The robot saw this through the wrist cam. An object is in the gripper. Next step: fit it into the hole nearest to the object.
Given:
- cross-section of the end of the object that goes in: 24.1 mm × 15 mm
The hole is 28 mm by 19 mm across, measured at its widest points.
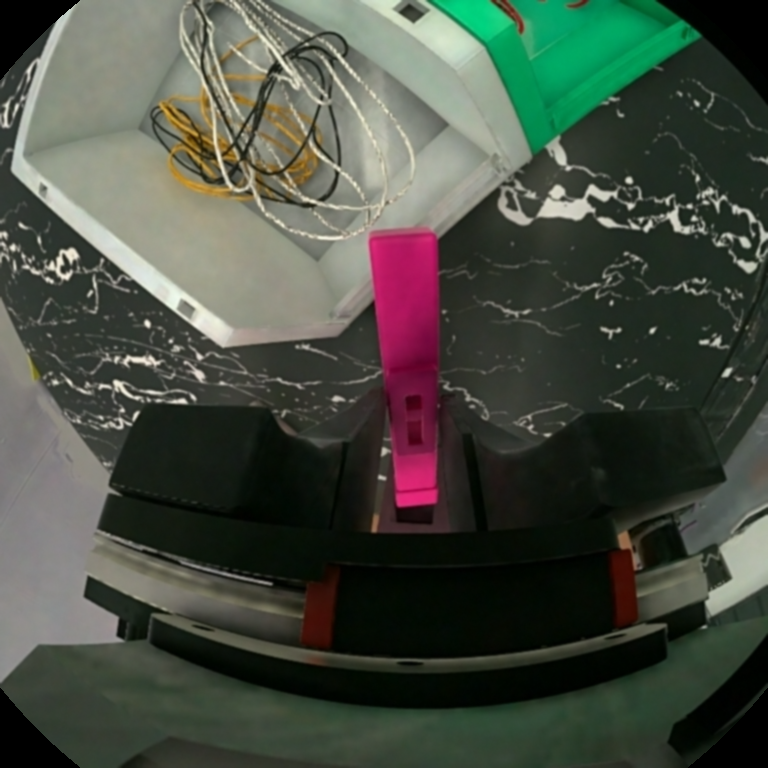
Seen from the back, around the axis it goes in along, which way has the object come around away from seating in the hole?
Counterclockwise
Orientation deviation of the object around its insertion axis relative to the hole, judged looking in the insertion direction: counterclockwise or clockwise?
counterclockwise
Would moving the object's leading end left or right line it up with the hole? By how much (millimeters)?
2.8 mm left
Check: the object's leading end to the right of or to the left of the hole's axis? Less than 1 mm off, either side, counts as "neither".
Right
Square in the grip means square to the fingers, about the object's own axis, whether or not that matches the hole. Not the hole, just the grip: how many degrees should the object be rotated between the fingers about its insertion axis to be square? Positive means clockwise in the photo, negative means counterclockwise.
6°
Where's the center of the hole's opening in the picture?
[412, 510]
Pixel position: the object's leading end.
[416, 495]
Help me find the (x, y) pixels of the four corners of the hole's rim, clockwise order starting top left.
[393, 497], [434, 499], [432, 524], [389, 521]
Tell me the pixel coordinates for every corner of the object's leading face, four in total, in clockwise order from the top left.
[395, 487], [433, 483], [437, 503], [397, 507]
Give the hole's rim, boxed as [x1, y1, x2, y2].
[389, 497, 434, 524]
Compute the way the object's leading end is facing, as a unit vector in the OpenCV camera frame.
[0.09, 0.77, 0.63]
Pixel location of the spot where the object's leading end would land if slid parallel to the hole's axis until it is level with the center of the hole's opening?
[416, 510]
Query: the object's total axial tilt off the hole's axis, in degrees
1
